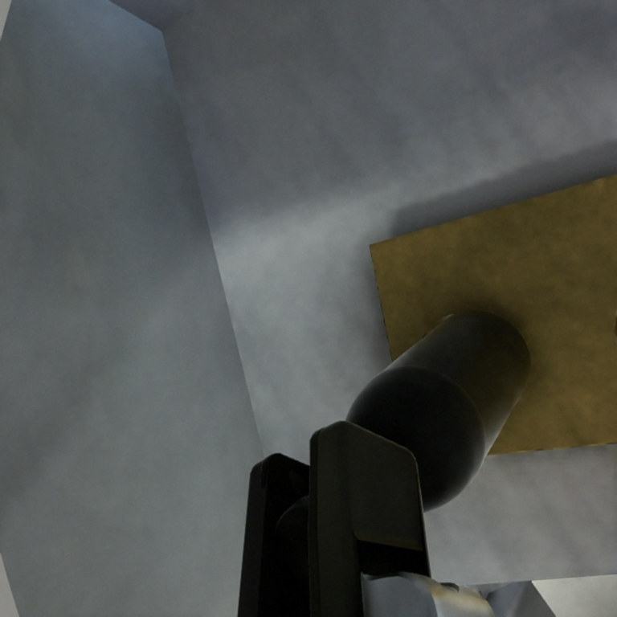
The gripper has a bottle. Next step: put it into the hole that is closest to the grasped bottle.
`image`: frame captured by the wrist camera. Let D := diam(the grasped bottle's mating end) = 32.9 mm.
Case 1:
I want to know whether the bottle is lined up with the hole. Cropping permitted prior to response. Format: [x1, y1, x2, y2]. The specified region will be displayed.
[320, 210, 610, 500]
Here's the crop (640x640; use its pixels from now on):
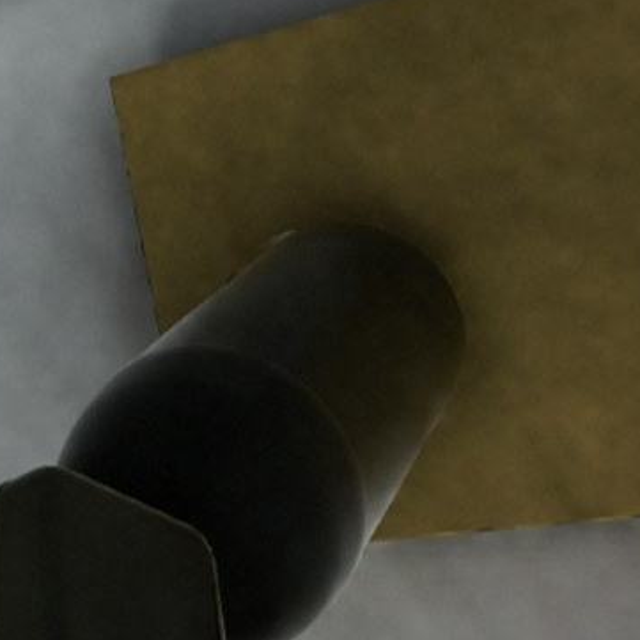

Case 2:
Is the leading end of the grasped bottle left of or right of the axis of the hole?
right

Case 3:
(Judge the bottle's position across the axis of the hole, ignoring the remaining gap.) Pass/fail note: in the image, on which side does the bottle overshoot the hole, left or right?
Right

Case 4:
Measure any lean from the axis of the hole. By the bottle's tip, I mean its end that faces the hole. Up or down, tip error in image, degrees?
Up 14°

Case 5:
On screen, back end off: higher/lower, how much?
Lower, 14°

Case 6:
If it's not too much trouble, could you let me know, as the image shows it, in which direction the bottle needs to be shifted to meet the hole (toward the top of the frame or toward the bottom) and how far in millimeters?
Toward the bottom of the frame, 3.1 mm

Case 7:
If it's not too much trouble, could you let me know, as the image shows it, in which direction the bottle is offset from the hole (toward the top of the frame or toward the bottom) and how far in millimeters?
Toward the top of the frame, 3.1 mm

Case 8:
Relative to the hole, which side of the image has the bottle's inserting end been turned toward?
Right

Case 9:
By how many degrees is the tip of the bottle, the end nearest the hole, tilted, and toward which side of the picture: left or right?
2° to the right

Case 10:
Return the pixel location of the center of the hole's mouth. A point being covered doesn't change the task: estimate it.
[321, 342]

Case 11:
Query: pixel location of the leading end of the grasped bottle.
[352, 327]

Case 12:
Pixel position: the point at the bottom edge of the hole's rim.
[321, 458]

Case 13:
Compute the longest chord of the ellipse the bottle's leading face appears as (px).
229

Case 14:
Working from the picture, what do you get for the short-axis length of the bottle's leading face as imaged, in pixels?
203

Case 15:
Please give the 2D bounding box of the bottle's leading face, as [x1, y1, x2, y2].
[247, 219, 467, 432]

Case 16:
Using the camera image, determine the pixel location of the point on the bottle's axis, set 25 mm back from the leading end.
[302, 387]

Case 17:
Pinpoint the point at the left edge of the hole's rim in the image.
[210, 337]

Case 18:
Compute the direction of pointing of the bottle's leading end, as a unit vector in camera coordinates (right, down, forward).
[0.50, -0.24, 0.83]

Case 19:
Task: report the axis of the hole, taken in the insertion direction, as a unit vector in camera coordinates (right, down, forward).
[0.49, 0.00, 0.87]

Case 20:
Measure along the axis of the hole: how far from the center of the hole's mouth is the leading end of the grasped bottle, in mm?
8.9 mm

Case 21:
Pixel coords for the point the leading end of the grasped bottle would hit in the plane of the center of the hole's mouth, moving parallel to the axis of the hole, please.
[366, 323]

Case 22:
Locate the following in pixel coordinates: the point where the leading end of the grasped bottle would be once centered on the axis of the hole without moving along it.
[305, 347]

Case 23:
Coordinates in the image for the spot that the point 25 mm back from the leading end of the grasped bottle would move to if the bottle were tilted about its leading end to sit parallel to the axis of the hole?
[306, 340]
